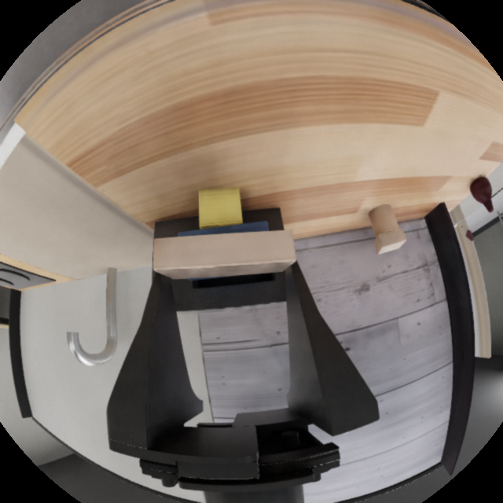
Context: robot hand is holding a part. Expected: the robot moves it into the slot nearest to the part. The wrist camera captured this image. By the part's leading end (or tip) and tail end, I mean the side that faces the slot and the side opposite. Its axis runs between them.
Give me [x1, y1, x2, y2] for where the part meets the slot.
[120, 160, 320, 360]
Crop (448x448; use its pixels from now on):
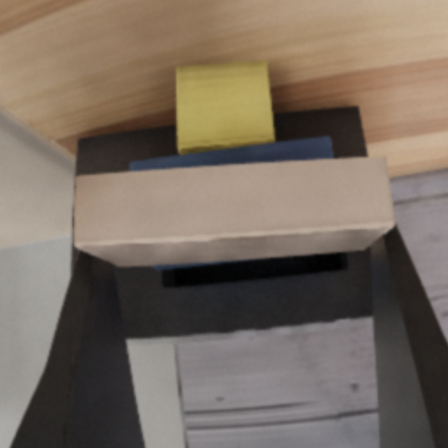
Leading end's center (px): (238, 231)
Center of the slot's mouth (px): (252, 256)
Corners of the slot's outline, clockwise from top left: (160, 243), (342, 224), (348, 269), (162, 288)
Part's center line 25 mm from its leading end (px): (230, 205)
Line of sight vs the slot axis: 14°
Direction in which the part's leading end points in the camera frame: [-0.06, 0.25, 0.97]
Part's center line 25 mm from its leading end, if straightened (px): (223, 194)
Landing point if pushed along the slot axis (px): (253, 266)

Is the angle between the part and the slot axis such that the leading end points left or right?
Left

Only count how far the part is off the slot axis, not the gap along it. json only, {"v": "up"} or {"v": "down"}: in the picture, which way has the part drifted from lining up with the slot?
{"v": "down"}

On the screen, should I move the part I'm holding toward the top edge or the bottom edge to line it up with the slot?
top
